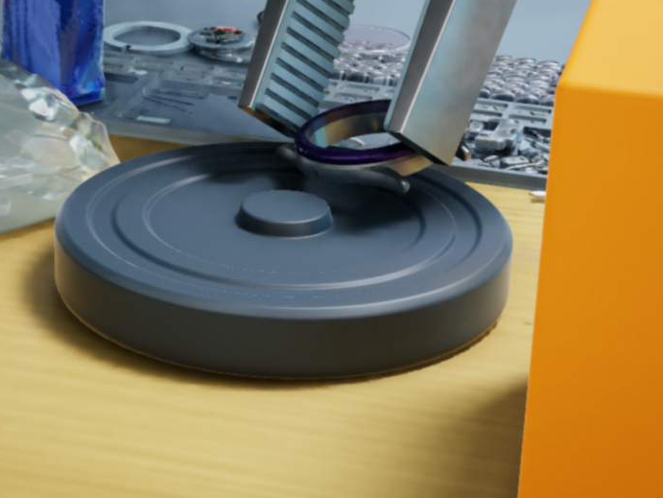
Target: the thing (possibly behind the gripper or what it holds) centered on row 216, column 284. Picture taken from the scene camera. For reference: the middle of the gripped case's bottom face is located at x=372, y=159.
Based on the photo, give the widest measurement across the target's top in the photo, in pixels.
452 px
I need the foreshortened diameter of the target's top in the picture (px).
168 px
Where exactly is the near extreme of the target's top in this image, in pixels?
x=275, y=308
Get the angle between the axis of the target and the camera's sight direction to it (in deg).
68°
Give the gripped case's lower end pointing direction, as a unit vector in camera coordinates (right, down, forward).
[0.14, 0.90, 0.41]
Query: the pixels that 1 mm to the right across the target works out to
4.0
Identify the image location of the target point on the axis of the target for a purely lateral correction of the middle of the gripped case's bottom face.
x=285, y=192
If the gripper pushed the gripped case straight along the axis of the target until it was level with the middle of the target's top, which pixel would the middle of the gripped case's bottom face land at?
x=371, y=182
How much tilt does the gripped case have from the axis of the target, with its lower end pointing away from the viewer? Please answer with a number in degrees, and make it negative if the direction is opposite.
+2
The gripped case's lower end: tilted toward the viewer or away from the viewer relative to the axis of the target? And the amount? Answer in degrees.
Away, 2°
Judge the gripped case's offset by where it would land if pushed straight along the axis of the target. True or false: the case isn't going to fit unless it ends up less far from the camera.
True
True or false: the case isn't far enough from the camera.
False
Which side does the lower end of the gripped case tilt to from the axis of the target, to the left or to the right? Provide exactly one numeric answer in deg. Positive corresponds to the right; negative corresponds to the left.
+10
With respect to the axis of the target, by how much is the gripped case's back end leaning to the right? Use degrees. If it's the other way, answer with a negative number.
-10
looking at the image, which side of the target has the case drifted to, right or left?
right
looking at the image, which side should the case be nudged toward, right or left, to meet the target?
left
